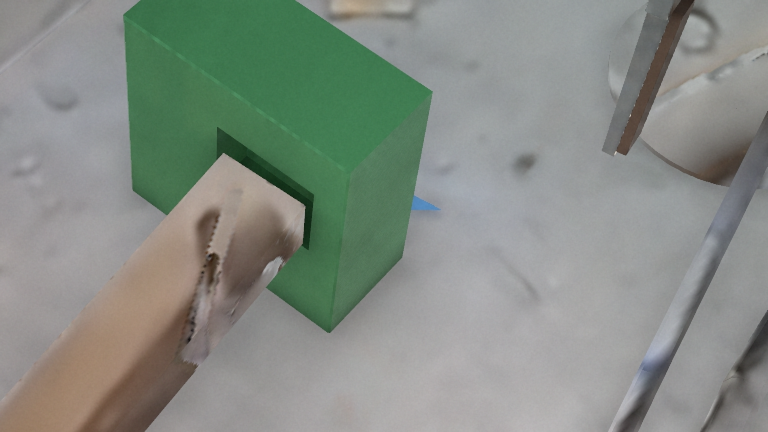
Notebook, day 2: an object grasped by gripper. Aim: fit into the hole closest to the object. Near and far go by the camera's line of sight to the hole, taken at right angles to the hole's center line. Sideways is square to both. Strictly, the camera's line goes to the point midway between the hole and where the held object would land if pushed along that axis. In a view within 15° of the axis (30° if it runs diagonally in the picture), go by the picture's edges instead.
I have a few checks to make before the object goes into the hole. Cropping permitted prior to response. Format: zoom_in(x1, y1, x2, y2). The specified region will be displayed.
zoom_in(0, 32, 400, 432)
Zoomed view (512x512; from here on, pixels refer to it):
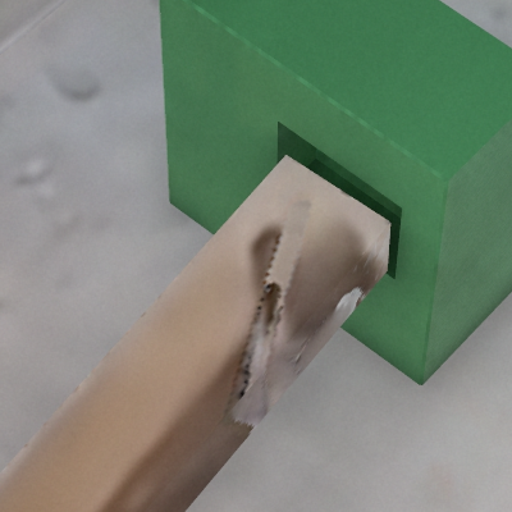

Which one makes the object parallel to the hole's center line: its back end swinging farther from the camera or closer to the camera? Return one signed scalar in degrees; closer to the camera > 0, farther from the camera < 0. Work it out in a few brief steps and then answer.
Leading end at (339, 211)
50 mm back along its center line: (178, 386)
If it were straight, that would be at (171, 372)
The difference has a component of 5.8 px farther from the camera
At about 1.87 px/mm, that's 5.8 / 1.87 = 3.1 mm
Its back end leans asin(3.1 / 50) = 4° that way, so its leading end points closer to the camera
=> 4

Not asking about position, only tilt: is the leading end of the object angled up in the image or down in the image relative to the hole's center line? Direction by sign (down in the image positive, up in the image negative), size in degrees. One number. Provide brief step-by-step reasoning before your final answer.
Leading end at (339, 211)
50 mm back along its center line: (178, 386)
If it were straight, that would be at (171, 372)
The difference has a component of 15.0 px down in the image
At about 5.18 px/mm, that's 15.0 / 5.18 = 2.9 mm
Its back end leans asin(2.9 / 50) = 3° that way, so its leading end points up in the image
=> -3

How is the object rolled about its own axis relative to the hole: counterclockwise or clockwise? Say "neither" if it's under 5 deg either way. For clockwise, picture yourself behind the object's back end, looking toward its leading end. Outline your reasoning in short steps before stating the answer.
Across its leading end, its midline runs from (289, 177) to (389, 246)
Matched to the hole, that would run from (289, 178) to (389, 245)
So it's rolled about 2° clockwise
=> neither

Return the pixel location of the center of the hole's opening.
(337, 201)

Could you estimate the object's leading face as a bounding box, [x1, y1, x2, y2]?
[288, 152, 390, 270]

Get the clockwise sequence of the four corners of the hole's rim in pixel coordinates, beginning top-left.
(277, 120), (402, 208), (395, 279), (276, 195)

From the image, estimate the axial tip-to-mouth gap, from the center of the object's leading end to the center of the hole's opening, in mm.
1.1 mm

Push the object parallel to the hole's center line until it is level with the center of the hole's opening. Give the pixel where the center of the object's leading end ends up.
(342, 208)
